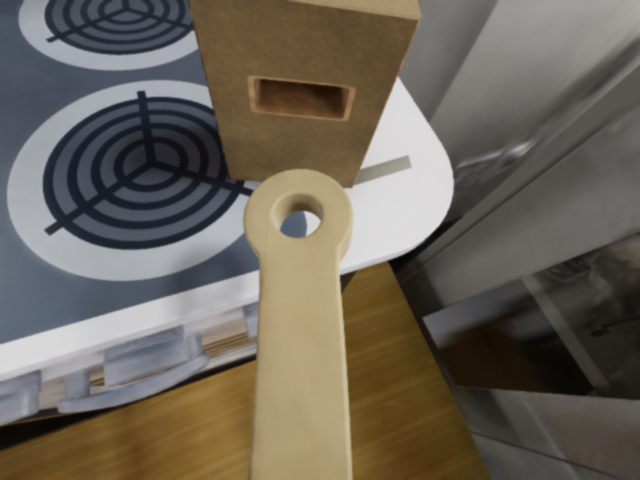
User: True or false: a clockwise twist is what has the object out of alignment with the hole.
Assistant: False
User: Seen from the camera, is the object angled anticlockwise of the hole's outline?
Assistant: Yes
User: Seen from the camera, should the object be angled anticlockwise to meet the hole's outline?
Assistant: No
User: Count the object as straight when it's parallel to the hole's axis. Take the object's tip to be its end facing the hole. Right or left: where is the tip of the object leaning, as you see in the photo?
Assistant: left
